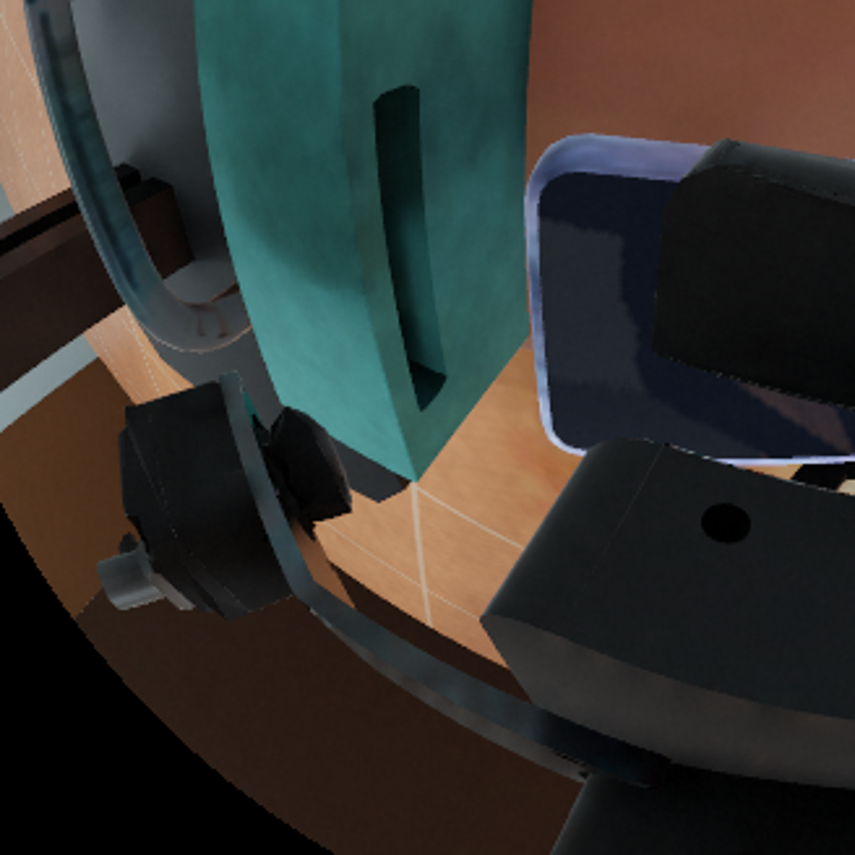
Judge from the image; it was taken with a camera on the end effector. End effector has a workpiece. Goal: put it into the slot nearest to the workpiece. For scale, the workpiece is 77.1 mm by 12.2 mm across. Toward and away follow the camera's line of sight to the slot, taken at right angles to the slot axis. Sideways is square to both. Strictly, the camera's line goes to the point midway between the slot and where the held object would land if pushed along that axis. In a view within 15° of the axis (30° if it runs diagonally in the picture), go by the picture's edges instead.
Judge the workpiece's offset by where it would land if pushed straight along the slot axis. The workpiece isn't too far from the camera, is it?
Yes, it is.
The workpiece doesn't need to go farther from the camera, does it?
No, it doesn't.
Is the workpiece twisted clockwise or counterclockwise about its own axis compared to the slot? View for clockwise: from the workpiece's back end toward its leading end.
counterclockwise
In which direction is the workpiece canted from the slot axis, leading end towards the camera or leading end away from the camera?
towards
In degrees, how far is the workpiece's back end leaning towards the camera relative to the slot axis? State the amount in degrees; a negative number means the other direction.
-11
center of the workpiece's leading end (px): x=535, y=315
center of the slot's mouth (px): x=411, y=268
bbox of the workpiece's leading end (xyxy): [521, 149, 549, 441]
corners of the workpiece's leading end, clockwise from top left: x=536, y=149, x=549, y=404, x=542, y=441, x=521, y=178
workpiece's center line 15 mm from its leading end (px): x=610, y=324
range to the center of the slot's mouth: 13.1 cm
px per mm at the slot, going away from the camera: 2.6
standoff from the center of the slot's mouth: 29.2 mm
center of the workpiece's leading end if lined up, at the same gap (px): x=530, y=312
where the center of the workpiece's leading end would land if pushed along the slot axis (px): x=417, y=272
